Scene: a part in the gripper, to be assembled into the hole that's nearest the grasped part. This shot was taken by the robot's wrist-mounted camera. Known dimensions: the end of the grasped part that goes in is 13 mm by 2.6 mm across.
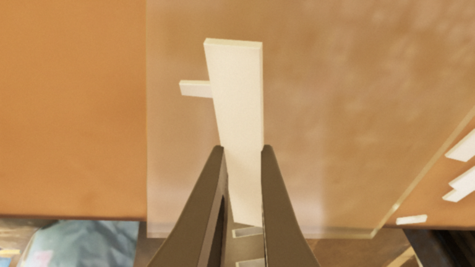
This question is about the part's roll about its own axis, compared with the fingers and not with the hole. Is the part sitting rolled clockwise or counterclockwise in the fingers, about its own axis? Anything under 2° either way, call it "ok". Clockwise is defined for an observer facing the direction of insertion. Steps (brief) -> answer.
Across its leading end, its midline runs from (234,219) to (264,225)
Square in the fingers, that would run from (234,222) to (264,222)
So it's rolled about 11° clockwise
Answer: Clockwise

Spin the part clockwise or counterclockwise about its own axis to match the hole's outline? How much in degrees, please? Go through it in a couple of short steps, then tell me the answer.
Across its leading end, its midline runs from (234,219) to (264,225)
Matched to the hole, that would run from (234,224) to (264,220)
So it's rolled about 21° clockwise
Answer: Counterclockwise, 21°

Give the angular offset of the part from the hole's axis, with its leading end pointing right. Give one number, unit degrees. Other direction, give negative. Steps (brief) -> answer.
Leading end at (249,222)
50 mm back along its center line: (240,145)
If it were straight, that would be at (239,134)
The difference has a component of 0.1 px right
At about 3.2 px/mm, that's 0.1 / 3.2 = 0.0 mm
Its back end leans asin(0.0 / 50) = 0° that way
Answer: 0

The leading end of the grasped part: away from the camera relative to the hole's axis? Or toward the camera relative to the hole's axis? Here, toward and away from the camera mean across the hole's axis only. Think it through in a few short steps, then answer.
Leading end at (249,222), hole at (251,231)
Gap along the axis ≈ 2.5 mm
Pushed straight in, it lands at (249,225)
Its miss has a component of 5.8 px away from the camera
Scale that way ≈ 2.09 px/mm
Offset = 5.8 / 2.09 = 2.8 mm
Answer: Away

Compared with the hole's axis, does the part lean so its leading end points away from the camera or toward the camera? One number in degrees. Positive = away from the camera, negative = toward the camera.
6

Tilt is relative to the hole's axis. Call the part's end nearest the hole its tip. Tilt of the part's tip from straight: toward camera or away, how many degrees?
Away, 6°

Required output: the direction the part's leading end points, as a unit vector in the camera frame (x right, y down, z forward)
[0.08, 0.68, 0.73]

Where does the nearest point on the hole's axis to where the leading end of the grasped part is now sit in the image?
(250,227)
